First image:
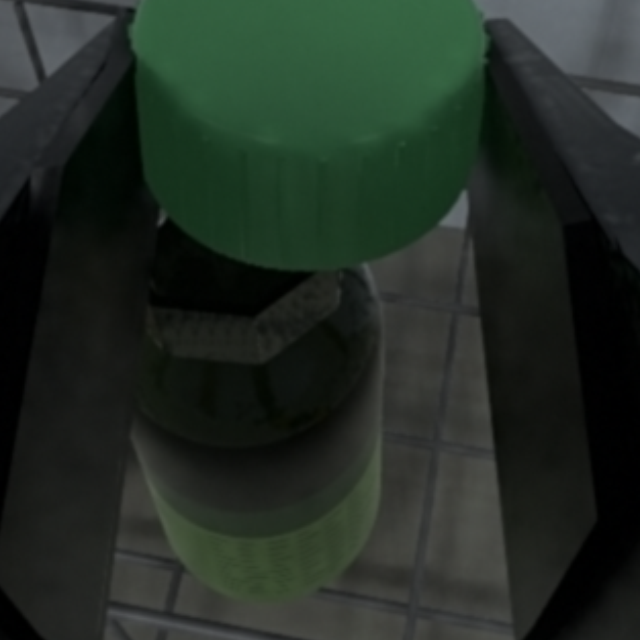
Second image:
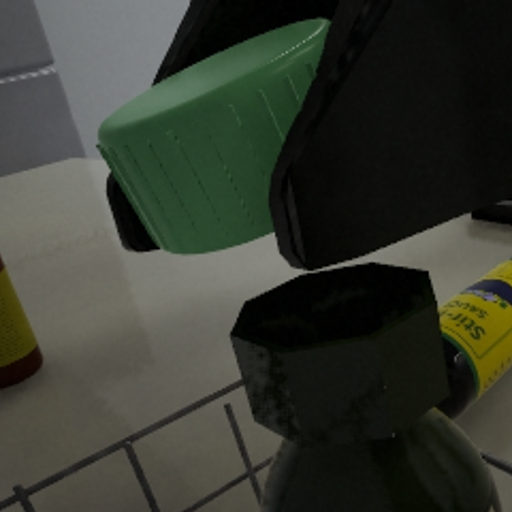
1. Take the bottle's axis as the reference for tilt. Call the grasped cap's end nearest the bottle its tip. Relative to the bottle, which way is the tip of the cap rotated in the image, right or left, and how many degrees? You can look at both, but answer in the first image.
Left, 4.1 degrees

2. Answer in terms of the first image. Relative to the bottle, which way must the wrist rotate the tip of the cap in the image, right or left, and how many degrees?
Right, 4.1 degrees

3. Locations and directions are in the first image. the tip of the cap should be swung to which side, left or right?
right

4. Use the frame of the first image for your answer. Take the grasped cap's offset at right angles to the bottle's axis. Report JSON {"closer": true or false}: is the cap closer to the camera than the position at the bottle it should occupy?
{"closer": true}

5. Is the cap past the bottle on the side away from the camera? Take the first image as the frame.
No

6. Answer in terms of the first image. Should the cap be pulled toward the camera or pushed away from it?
pushed

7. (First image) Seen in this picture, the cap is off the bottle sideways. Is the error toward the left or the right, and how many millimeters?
Toward the right, 10.2 mm

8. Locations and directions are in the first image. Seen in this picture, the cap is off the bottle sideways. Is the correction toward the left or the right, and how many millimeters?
Toward the left, 10.2 mm

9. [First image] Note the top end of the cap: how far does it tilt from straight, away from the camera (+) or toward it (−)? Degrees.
13.1°

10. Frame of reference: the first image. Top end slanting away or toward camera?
away
